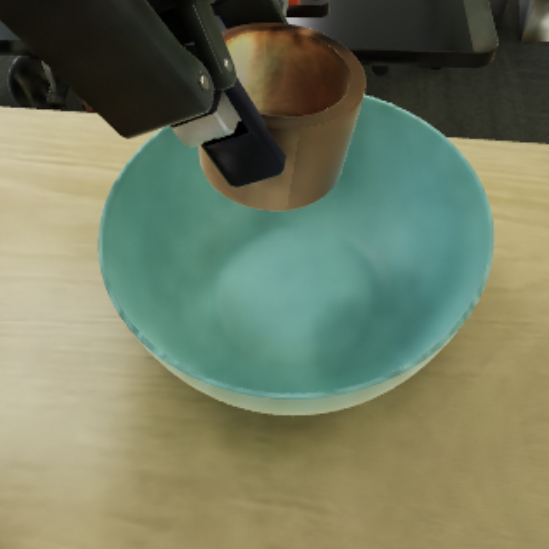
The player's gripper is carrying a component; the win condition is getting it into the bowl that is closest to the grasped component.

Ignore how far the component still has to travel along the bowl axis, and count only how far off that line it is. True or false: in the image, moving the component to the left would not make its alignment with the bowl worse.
False
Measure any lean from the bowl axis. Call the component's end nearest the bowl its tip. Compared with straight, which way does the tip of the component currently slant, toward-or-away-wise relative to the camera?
Toward the camera
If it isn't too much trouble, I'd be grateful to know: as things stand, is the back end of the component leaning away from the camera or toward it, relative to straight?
Away
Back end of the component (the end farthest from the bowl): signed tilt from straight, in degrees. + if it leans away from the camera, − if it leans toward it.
2°
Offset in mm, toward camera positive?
-9 mm
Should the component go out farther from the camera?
No
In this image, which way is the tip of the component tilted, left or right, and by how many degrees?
Left, 6 degrees
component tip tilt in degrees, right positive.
-6
